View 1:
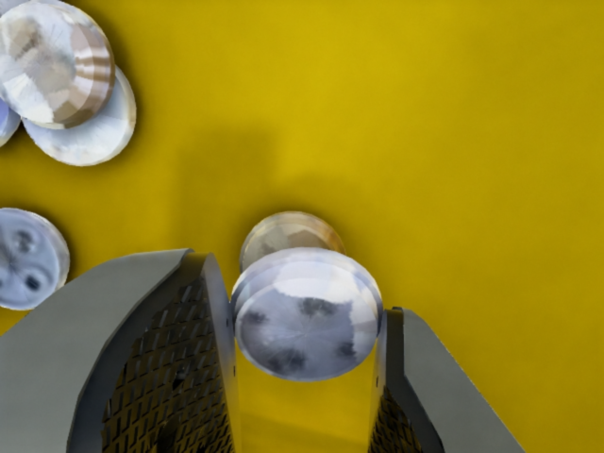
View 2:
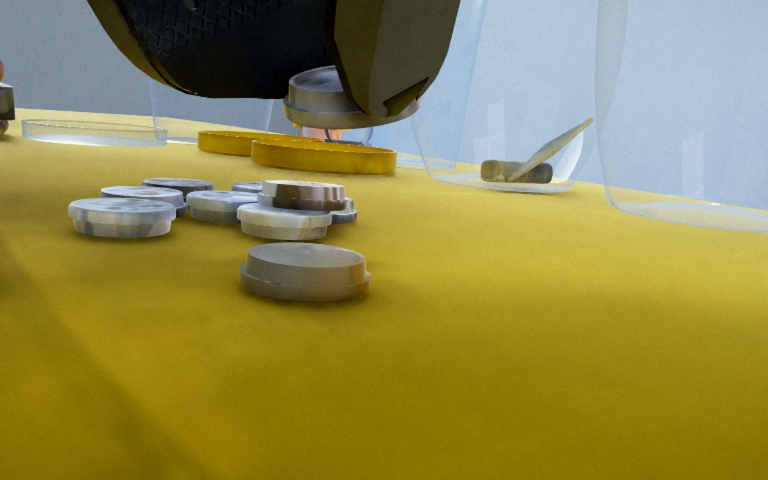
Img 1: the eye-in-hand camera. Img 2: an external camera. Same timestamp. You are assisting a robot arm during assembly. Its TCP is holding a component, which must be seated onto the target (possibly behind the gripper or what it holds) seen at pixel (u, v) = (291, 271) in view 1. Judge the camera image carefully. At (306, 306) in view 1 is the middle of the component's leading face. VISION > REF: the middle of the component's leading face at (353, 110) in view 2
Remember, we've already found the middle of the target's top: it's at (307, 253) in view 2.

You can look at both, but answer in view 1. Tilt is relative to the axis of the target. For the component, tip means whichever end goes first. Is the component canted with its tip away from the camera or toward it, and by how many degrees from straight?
Tip toward the camera, 16°
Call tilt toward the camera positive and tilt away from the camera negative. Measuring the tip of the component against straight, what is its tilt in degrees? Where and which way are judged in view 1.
+16°
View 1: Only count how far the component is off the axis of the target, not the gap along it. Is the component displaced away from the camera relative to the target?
No
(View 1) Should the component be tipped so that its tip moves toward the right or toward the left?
Its tip should move toward the right.
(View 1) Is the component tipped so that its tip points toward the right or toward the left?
Its tip points toward the left.
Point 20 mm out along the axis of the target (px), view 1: (280, 308)
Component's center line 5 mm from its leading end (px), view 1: (305, 327)
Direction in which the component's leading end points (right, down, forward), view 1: [0.01, -0.54, 0.84]
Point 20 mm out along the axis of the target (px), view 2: (313, 151)
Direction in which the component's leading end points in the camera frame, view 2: [0.06, 0.90, 0.42]
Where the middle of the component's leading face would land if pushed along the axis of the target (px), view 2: (343, 256)
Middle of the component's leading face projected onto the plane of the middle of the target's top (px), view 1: (315, 253)
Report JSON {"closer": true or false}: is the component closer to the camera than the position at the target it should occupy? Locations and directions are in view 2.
{"closer": true}
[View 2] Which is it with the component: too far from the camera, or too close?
Too close to the camera, 1 mm.
